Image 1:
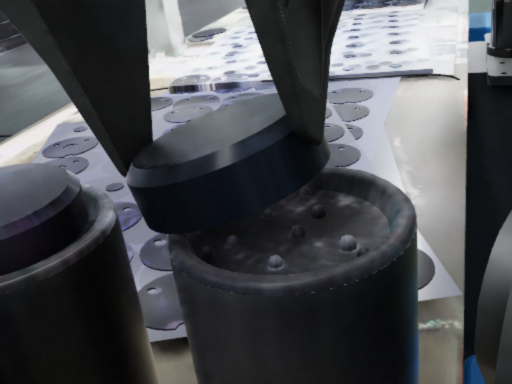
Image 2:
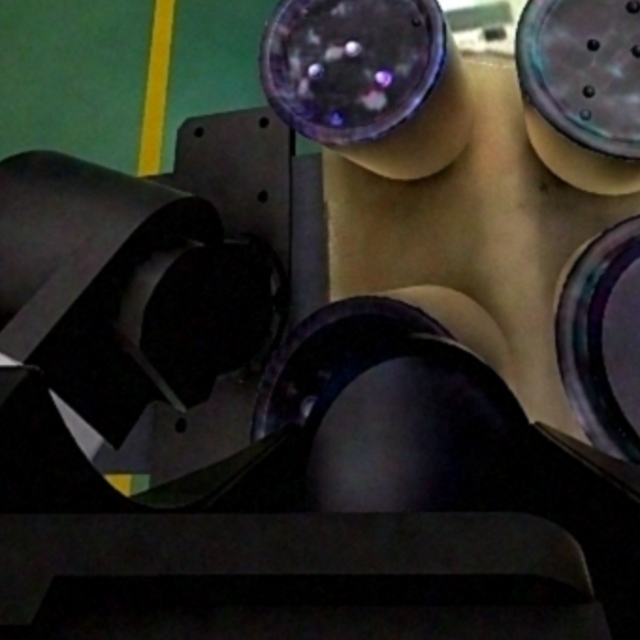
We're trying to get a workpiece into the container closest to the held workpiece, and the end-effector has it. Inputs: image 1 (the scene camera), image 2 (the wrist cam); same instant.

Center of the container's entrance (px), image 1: (288, 214)
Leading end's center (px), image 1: (237, 182)
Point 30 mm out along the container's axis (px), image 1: (276, 116)
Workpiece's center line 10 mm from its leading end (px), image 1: (224, 152)
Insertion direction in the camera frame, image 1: [0.13, 0.90, 0.42]
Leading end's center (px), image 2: (416, 461)
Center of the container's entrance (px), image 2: (366, 439)
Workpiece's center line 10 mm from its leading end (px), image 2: (417, 474)
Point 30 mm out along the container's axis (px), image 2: (327, 477)
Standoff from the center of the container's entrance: 8.7 mm
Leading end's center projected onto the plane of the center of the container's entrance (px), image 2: (423, 451)
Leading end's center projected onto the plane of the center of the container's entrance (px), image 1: (241, 208)

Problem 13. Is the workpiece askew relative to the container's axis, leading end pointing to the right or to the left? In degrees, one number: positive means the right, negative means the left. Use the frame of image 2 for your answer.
-14

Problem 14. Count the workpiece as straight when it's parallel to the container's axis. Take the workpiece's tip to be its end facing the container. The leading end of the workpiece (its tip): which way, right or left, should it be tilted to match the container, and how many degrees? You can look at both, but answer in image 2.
Right, 14°

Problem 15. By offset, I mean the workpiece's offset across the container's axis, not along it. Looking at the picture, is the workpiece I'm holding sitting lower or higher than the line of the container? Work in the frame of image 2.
lower

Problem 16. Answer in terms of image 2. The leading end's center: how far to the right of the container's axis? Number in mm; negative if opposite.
+16.0

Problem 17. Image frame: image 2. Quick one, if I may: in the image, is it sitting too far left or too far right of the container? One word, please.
right

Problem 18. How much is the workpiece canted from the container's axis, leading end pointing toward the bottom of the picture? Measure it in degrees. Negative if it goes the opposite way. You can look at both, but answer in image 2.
+1

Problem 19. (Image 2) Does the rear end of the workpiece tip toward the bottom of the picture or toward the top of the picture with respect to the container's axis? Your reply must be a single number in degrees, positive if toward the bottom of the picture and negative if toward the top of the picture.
-1

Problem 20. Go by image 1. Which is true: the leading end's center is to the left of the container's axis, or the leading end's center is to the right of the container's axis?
Left

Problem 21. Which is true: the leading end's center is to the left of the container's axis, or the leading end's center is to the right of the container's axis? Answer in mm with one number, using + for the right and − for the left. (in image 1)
-13.8
